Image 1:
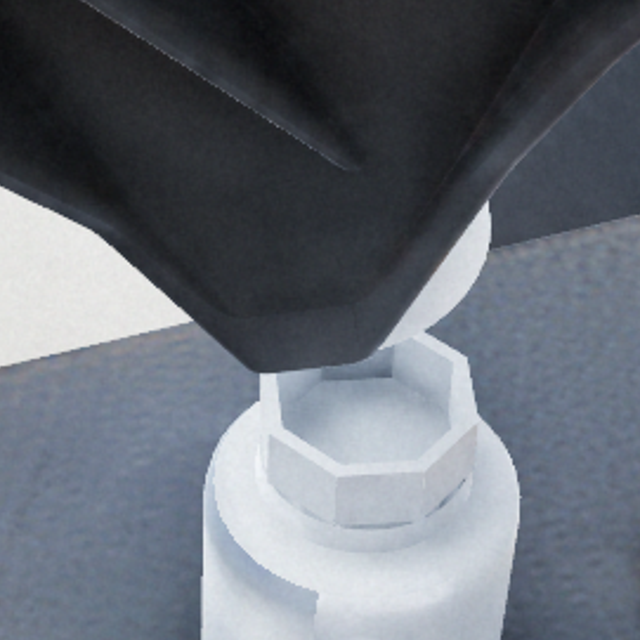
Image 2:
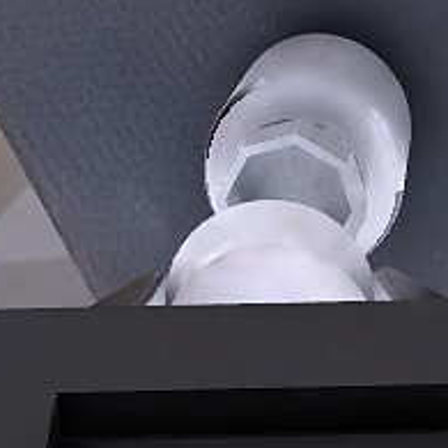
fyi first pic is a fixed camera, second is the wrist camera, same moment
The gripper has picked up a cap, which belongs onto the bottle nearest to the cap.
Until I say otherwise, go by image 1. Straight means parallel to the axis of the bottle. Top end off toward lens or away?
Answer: toward

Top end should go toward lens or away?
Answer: away

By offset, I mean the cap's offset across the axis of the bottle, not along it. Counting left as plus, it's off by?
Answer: 3.1 mm

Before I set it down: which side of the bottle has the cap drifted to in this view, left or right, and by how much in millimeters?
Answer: Left, 3.1 millimeters

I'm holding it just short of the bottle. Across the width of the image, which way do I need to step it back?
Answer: To the right.

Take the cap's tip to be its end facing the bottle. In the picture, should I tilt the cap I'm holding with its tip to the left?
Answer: Yes

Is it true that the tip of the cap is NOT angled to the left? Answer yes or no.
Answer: yes

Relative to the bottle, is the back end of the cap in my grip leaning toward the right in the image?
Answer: No
